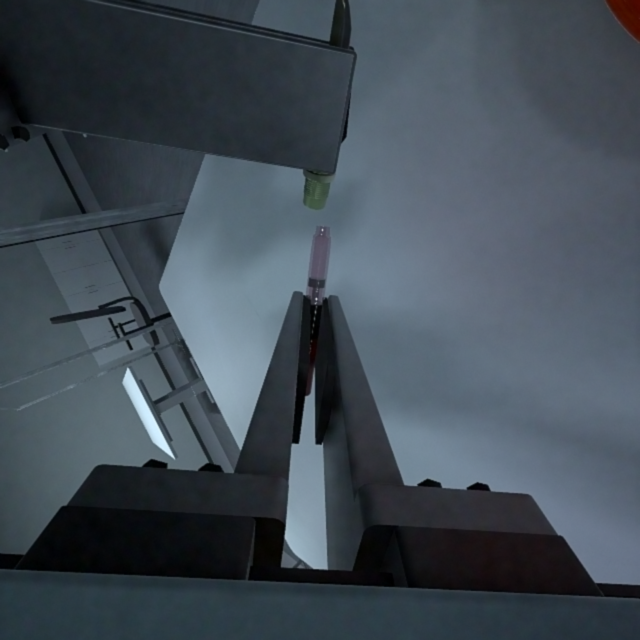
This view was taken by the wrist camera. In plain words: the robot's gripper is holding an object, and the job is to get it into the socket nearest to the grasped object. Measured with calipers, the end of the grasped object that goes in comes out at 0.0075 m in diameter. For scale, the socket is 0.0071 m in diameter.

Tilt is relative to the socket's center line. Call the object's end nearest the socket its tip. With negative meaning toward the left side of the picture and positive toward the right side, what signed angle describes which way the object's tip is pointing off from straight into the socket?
-4°
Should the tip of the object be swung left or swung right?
It should be swung right.
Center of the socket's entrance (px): [314, 204]
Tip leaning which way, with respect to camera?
Away from the camera.
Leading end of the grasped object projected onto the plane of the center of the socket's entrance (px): [326, 212]
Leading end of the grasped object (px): [323, 226]
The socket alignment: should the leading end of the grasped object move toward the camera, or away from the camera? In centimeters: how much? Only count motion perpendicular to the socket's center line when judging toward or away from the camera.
Away, 0.40 cm
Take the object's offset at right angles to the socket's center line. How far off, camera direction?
4.0 mm too close to the camera.
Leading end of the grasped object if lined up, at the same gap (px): [311, 218]
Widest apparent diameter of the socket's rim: 19 px
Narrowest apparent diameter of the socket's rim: 8 px
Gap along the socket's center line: 0.56 cm
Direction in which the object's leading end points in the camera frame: [0.12, -0.95, -0.29]
